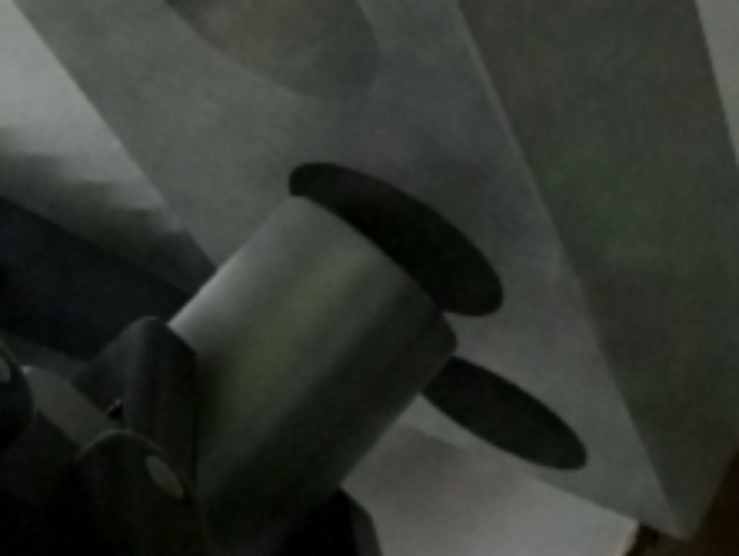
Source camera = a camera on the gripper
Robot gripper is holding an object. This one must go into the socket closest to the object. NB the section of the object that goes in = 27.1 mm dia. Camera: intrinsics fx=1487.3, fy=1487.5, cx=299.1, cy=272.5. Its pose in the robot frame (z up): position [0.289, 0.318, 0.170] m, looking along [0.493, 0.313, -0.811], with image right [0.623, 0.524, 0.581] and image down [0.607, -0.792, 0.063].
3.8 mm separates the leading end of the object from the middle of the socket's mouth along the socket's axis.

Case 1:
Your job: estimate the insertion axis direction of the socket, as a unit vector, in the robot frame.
[0.00, 1.00, 0.00]
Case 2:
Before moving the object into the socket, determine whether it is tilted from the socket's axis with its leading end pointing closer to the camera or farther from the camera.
Closer
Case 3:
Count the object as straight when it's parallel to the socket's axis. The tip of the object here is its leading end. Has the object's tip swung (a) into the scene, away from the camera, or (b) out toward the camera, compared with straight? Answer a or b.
b
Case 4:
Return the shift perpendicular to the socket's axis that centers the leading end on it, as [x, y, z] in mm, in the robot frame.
[-0.8, 0.0, 1.3]
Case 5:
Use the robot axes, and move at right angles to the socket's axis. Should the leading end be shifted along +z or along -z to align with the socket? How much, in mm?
+z, 1 mm
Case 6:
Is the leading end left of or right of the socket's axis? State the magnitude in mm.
0 mm
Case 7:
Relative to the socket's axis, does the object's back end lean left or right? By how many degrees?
Left, 9.4°
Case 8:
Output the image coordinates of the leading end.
(374, 271)
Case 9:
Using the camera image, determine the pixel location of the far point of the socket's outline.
(371, 277)
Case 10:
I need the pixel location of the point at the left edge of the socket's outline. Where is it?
(289, 175)
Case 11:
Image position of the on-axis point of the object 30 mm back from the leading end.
(202, 461)
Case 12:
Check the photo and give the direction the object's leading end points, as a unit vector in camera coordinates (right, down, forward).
[0.67, -0.73, 0.14]
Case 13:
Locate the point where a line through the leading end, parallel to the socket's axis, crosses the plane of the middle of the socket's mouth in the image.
(391, 246)
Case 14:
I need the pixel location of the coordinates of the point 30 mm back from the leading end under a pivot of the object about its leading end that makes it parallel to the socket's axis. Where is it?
(238, 483)
